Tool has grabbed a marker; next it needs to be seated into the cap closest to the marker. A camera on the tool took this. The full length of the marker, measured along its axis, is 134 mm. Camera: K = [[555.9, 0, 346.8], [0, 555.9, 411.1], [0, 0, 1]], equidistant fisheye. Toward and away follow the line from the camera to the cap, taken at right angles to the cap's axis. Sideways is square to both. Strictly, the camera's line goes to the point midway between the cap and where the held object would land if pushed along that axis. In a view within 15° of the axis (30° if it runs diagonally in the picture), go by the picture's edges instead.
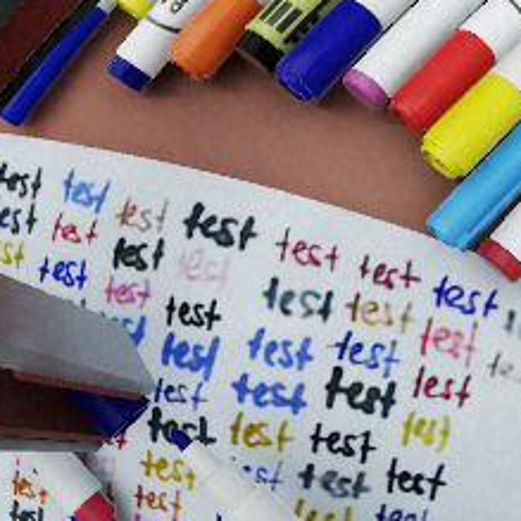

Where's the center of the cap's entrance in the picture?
(131, 422)
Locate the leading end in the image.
(171, 428)
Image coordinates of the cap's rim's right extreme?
(149, 405)
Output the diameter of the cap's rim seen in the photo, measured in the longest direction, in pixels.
49
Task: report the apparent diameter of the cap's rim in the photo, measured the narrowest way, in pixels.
5
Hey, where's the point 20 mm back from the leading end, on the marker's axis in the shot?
(222, 483)
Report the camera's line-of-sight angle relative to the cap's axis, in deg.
84
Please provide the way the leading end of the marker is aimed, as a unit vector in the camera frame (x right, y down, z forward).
[-0.68, -0.73, -0.08]
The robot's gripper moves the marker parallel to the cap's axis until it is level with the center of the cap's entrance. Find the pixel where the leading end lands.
(148, 402)
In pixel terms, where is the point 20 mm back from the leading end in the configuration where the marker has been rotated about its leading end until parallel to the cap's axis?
(222, 483)
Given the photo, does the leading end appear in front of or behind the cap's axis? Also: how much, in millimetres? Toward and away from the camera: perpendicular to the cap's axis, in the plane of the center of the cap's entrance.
Unclear from this view: somewhere between 27.0 mm in front and 2.0 mm in front. I'd look again from closer, or from another side.
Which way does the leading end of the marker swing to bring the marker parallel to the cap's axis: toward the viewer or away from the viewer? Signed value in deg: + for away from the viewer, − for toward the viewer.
-4
